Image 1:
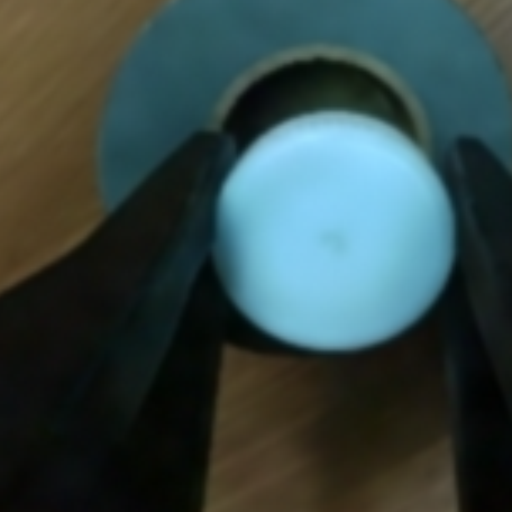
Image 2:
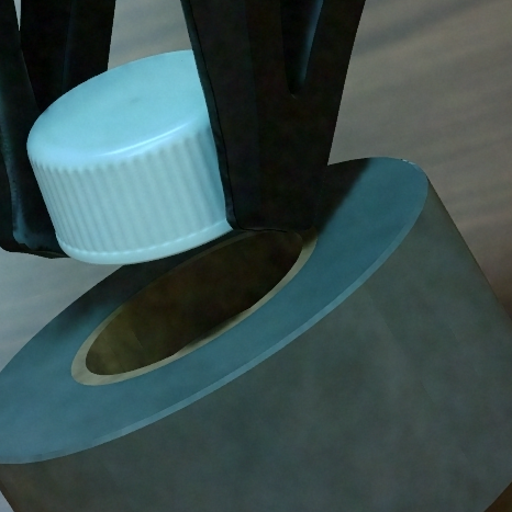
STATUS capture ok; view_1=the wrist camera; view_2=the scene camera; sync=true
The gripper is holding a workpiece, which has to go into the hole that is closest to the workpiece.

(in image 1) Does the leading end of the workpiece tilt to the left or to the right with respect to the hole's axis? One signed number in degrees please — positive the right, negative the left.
14
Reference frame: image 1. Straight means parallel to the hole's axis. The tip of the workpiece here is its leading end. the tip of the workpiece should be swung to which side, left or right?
left
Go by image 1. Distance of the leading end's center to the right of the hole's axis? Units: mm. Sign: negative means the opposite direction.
-1
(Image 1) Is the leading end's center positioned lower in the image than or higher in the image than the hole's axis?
Lower
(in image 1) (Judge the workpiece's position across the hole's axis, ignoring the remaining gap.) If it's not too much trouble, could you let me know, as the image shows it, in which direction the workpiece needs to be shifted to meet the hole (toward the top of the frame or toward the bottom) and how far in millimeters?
Toward the top of the frame, 7 mm
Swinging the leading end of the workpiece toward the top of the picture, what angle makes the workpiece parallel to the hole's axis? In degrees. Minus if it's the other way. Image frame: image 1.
1
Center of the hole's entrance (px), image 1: x=320, y=160
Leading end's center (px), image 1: x=333, y=218
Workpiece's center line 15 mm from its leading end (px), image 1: x=333, y=243
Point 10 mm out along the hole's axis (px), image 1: x=336, y=171
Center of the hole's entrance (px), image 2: x=193, y=301
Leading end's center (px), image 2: x=173, y=204
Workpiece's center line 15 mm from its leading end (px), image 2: x=135, y=100
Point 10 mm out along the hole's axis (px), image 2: x=153, y=236
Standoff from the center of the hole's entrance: 11 mm
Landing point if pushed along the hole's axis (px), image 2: x=215, y=274
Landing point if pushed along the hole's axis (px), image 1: x=317, y=202
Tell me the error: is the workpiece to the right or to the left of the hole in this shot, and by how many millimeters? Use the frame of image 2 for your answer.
To the right, 4 millimeters
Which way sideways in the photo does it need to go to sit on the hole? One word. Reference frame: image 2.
left
